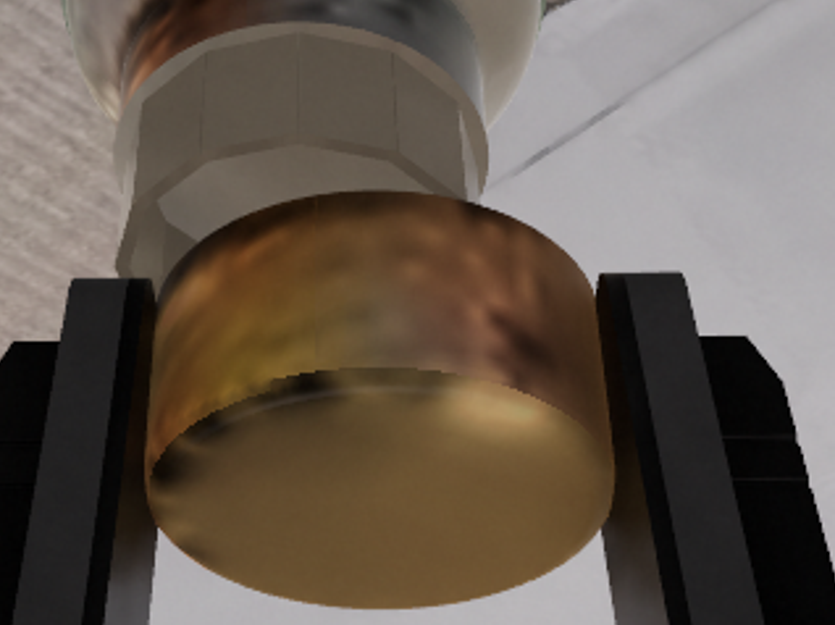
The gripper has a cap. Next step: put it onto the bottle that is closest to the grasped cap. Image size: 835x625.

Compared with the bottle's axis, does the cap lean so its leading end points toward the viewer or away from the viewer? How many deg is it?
5.2 degrees toward
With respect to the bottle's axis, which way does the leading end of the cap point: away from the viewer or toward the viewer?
Toward
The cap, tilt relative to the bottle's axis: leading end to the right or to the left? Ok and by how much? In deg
1.1 degrees right
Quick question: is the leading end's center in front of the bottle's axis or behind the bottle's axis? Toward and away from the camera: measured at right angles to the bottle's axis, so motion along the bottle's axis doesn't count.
Behind
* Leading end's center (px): [374, 326]
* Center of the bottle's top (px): [299, 266]
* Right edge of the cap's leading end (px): [597, 326]
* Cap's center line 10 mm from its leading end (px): [376, 421]
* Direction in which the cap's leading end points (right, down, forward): [0.03, -0.73, 0.69]
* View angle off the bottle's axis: 48.4 degrees
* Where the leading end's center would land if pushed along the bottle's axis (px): [372, 279]
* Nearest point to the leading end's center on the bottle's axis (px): [299, 314]
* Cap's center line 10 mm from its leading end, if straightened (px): [378, 415]
